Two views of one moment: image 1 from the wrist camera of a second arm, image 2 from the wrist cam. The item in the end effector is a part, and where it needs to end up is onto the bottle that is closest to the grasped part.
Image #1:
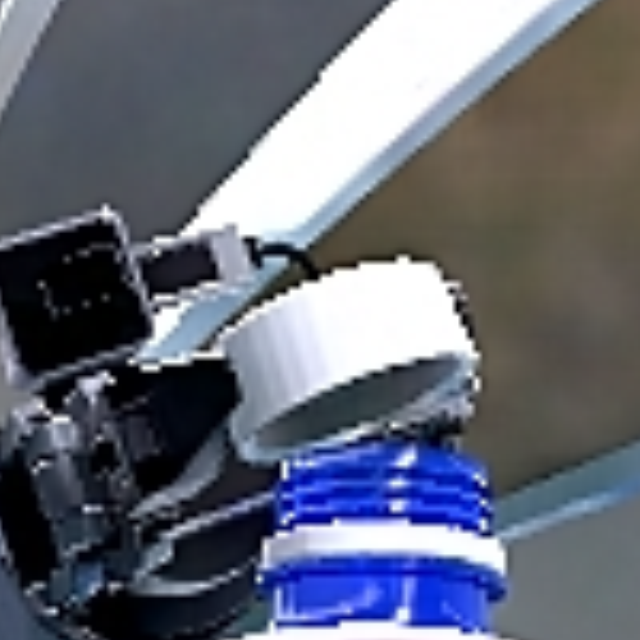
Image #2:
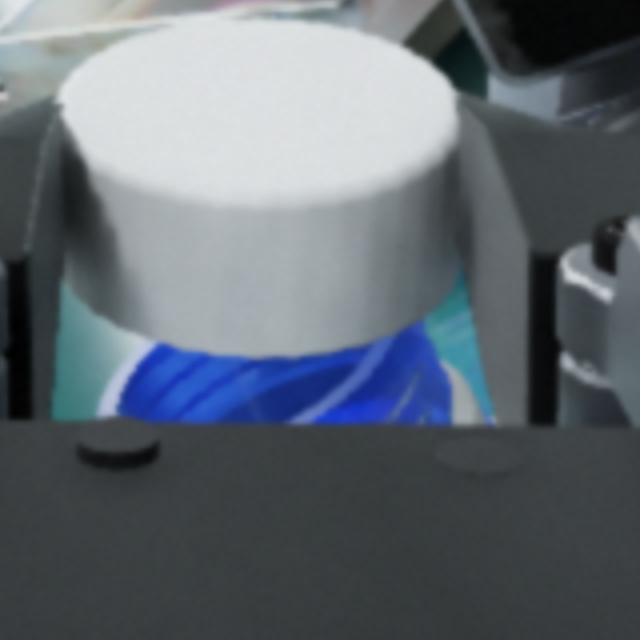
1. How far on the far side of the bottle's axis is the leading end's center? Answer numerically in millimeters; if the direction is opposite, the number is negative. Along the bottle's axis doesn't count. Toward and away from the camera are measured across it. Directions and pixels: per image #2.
2.3
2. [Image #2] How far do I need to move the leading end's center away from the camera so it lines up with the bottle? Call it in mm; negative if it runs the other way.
-2.3
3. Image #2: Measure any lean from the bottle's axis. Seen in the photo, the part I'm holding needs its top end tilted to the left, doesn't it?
Yes
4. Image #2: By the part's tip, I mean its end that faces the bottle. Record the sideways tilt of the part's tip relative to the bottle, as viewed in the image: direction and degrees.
Left, 23°
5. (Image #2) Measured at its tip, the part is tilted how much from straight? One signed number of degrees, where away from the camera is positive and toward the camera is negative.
+7°
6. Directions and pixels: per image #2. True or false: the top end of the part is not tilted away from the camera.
True
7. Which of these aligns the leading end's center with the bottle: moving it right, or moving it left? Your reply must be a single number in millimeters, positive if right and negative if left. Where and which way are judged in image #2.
-5.3
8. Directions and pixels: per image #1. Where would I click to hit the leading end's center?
[359, 409]
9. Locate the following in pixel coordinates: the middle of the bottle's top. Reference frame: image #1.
[384, 471]
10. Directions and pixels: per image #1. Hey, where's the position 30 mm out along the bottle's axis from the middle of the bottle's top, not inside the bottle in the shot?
[389, 283]
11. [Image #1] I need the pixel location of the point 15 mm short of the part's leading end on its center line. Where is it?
[320, 318]
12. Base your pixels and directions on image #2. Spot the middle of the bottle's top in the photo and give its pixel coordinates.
[247, 360]
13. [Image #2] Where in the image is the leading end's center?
[257, 250]
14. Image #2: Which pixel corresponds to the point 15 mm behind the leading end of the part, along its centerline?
[258, 100]
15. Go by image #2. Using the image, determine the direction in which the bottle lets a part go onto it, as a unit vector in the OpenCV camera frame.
[0.42, 0.87, 0.25]
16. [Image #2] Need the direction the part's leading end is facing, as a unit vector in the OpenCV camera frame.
[0.02, 0.95, 0.32]
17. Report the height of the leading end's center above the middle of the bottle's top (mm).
8.1 mm
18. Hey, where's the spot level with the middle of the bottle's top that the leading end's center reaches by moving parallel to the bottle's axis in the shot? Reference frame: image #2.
[293, 323]
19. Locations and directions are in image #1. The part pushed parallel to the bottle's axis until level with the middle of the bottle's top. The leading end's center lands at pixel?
[357, 462]
